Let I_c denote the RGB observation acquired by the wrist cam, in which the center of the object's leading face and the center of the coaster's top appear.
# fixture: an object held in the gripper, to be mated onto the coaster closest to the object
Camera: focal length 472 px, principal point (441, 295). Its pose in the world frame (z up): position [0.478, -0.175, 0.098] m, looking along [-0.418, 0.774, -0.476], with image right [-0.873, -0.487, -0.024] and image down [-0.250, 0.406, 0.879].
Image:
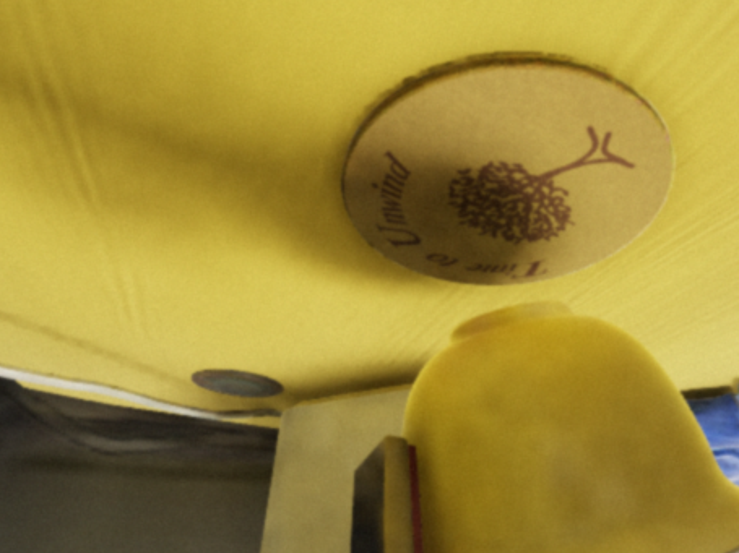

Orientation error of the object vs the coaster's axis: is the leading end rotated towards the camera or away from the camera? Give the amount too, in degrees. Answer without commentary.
Towards, 14°

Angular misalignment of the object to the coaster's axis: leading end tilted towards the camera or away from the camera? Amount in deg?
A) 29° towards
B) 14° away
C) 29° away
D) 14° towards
D

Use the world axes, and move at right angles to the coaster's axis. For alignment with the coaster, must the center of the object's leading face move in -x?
No

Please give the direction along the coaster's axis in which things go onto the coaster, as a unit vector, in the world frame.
[0.00, 0.00, -1.00]

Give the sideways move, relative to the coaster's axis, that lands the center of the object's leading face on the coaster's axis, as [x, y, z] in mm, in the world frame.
[2.6, -2.9, 0.0]

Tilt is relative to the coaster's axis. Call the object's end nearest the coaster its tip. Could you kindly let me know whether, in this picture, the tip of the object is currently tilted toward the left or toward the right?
The tip is tilted toward the left.

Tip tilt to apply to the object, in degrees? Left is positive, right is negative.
-11°

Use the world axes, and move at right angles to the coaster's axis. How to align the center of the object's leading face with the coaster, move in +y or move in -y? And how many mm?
-y, 2.9 mm

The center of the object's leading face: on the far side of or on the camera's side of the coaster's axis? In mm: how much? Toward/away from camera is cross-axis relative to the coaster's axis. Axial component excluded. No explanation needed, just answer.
Far side, 3.9 mm

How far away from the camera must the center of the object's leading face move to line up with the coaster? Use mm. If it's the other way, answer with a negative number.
-3.9
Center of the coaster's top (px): (501, 208)
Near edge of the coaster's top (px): (494, 65)
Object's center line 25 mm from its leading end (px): (531, 409)
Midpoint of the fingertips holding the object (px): (415, 462)
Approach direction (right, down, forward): [0.02, -0.88, 0.48]
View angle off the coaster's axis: 51°
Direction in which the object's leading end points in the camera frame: [-0.21, -0.94, 0.27]
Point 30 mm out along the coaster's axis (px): (505, 293)

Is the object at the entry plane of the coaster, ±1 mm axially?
No
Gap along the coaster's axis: 36.1 mm
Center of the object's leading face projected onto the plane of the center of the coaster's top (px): (503, 216)
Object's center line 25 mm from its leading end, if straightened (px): (512, 408)
